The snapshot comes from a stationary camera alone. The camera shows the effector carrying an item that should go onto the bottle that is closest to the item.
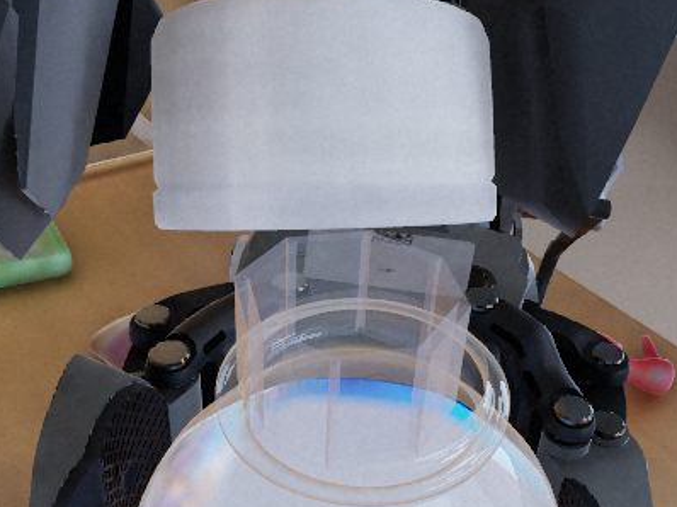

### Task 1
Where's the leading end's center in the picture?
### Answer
(329, 222)
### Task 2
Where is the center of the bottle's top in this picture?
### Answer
(352, 291)
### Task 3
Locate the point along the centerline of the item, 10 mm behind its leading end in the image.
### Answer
(325, 109)
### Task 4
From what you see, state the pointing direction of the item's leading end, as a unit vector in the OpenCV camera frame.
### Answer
[0.02, 0.99, 0.10]
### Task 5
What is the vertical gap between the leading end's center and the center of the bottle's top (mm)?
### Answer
12
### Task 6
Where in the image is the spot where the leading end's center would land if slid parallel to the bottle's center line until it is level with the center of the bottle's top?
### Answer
(324, 326)
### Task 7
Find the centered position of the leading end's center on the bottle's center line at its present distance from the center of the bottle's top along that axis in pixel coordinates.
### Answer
(358, 191)
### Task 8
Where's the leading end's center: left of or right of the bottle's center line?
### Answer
Left
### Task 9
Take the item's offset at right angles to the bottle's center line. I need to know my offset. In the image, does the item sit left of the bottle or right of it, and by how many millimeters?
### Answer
Left of it, 3 mm
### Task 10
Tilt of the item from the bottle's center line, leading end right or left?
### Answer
Right
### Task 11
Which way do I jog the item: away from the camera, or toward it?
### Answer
away
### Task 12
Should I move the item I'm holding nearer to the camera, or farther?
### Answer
I should move it farther.
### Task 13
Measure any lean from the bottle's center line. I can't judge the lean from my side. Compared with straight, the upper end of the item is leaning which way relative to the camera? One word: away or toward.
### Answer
away
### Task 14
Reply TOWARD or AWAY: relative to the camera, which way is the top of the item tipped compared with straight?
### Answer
AWAY
